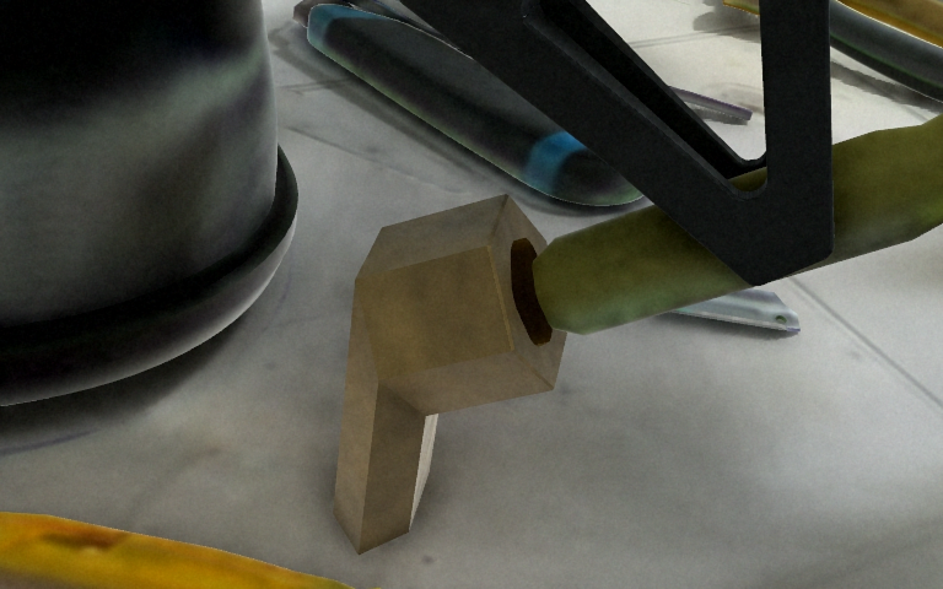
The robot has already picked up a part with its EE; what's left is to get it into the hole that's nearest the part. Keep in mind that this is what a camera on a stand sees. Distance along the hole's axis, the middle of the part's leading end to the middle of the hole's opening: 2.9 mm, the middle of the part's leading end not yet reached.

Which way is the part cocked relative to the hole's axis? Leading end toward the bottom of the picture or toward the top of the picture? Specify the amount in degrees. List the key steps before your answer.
Leading end at x=541, y=294
50 mm back along its center line: x=814, y=211
If it were straight, that would be at x=818, y=229
The difference has a component of 18.6 px toward the top of the picture
At about 5.93 px/mm, that's 18.6 / 5.93 = 3.1 mm
Its rear end leans asin(3.1 / 50) = 4° that way, so its leading end points toward the bottom of the picture
Answer: down, 4 deg
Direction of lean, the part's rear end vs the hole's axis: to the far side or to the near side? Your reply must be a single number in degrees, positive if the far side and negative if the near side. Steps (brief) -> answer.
Leading end at x=541, y=294
50 mm back along its center line: x=814, y=211
If it were straight, that would be at x=818, y=229
The difference has a component of 1.5 px to the far side
At about 0.57 px/mm, that's 1.5 / 0.57 = 2.6 mm
Its rear end leans asin(2.6 / 50) = 3° that way, so its leading end points to the near side
Answer: +3
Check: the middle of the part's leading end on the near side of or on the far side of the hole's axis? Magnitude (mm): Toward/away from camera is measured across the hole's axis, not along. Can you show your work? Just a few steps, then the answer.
Leading end at x=541, y=294, hole at x=531, y=291
Gap along the axis ≈ 2.9 mm
Pushed straight in, it lands at x=527, y=298
Its miss has a component of 6.1 px to the near side
Scale that way ≈ 1.75 px/mm
Offset = 6.1 / 1.75 = 3.5 mm
Answer: near side, 3.5 mm
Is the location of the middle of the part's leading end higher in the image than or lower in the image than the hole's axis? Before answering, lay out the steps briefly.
Leading end at x=541, y=294, hole at x=531, y=291
Gap along the axis ≈ 2.9 mm
Pushed straight in, it lands at x=527, y=298
Its miss has a component of 5.7 px toward the bottom of the picture
Scale that way ≈ 5.41 px/mm
Offset = 5.7 / 5.41 = 1.1 mm
Answer: lower
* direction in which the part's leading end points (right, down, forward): [-0.91, 0.28, 0.32]
